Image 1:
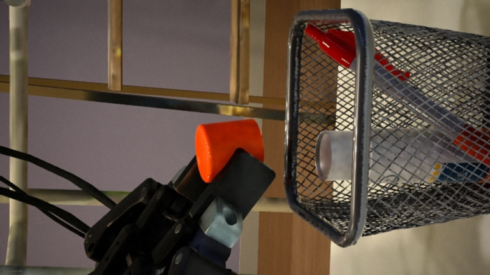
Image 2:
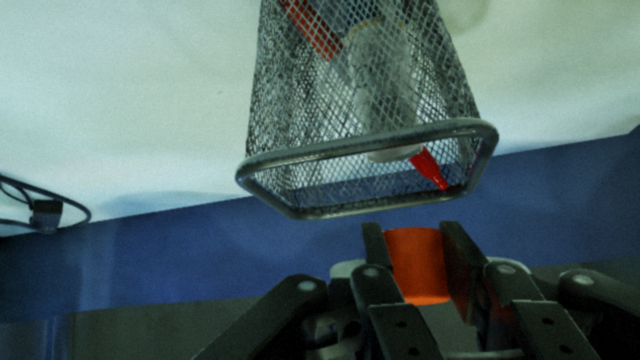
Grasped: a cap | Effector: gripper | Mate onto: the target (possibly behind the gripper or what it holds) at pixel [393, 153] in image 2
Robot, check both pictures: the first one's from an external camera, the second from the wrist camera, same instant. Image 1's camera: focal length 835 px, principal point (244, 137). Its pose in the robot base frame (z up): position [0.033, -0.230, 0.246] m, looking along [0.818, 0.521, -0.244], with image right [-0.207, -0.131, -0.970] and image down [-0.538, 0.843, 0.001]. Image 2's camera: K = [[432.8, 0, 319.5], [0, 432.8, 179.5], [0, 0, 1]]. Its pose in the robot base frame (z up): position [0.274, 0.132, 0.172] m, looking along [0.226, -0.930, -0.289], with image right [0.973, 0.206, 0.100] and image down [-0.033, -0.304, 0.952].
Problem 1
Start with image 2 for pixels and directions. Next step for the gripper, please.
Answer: Tilt the cap's back end 3° right and 5° away from the camera, pivoting on its leading end. Move the cap 3.8 mm toward the camera. Then guide it straight on.

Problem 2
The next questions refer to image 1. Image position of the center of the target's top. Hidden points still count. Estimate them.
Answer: (322, 155)

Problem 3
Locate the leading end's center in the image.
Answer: (254, 147)

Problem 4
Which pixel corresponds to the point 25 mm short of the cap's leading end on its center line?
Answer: (202, 153)

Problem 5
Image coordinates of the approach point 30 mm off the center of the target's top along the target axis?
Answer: (261, 155)

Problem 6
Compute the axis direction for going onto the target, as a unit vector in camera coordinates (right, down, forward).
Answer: [0.97, 0.00, 0.24]

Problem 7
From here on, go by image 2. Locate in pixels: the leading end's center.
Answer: (406, 235)

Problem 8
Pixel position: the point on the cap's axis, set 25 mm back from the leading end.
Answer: (413, 301)

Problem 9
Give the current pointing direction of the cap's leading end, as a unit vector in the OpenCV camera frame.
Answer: [-0.02, -0.93, 0.37]

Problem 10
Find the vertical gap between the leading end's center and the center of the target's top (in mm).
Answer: 33.3 mm

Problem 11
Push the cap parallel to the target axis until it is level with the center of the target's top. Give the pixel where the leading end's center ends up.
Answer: (394, 156)

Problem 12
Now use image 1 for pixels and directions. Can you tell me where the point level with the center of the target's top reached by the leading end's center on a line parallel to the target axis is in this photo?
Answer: (323, 147)
